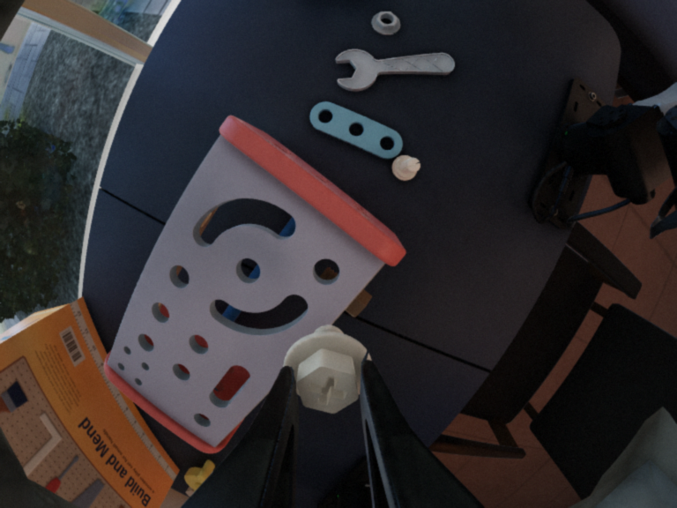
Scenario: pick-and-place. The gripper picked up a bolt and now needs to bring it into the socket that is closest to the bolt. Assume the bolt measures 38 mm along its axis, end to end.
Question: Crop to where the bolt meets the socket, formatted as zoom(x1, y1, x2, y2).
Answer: zoom(250, 230, 460, 440)
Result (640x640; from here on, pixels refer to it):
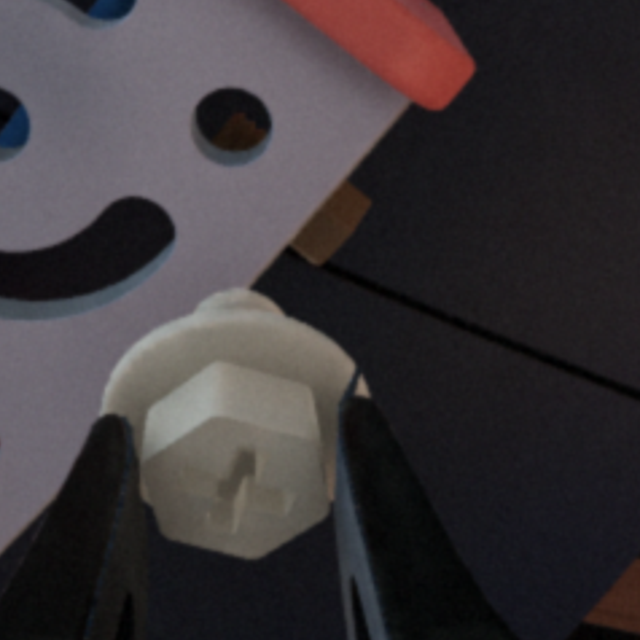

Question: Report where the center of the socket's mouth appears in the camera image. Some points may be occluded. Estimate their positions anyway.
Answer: (231, 127)

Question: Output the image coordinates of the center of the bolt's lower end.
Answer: (235, 323)

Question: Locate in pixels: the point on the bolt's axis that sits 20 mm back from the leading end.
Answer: (234, 401)

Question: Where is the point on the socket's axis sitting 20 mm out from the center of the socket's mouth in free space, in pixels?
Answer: (221, 160)

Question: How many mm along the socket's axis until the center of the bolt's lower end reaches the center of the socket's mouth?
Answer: 46.7 mm

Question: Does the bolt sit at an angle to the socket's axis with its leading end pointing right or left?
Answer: Left

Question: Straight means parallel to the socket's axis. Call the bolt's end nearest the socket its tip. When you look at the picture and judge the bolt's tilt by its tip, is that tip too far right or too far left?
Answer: The tip is too far left.

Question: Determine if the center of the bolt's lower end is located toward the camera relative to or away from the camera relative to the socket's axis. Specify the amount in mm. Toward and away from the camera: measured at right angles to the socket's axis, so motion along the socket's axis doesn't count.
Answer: Away, 15.3 mm

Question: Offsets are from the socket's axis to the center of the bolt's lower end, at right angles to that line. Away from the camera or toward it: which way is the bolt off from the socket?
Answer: away
